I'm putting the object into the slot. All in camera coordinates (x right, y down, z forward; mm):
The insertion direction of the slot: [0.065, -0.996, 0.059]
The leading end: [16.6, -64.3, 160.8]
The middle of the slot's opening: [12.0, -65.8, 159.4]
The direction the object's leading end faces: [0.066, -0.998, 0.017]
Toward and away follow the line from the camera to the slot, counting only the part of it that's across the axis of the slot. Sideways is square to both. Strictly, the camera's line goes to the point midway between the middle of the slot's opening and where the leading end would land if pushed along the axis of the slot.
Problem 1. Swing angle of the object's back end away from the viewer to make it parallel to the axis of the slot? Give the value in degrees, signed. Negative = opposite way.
-2

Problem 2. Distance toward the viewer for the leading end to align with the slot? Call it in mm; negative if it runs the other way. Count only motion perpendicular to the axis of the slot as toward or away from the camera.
1.7

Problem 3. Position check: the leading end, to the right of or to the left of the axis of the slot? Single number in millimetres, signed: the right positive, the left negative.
4.6

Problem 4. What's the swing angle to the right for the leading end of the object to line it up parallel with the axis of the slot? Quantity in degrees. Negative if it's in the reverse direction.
0
